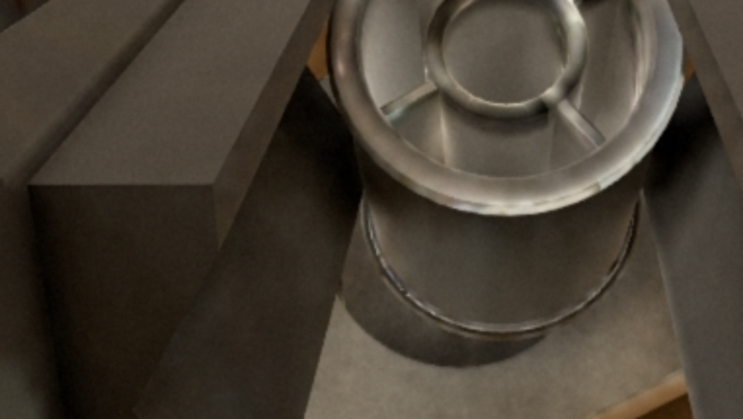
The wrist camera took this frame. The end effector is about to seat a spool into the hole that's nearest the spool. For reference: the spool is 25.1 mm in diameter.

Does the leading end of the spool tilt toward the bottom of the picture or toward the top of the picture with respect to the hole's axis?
down
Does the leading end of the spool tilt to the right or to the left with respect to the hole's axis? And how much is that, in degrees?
0°
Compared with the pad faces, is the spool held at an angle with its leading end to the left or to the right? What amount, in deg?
1° left
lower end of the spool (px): (500, 206)
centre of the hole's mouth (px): (458, 232)
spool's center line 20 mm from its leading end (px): (503, 118)
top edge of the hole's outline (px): (459, 102)
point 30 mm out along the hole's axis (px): (453, 136)
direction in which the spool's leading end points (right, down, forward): [0.00, 0.26, 0.97]
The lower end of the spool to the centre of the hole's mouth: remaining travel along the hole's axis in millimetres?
Unclear when looking along the axis: roughly 2 to 16 mm. A side view would settle it.
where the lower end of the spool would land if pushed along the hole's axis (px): (499, 231)
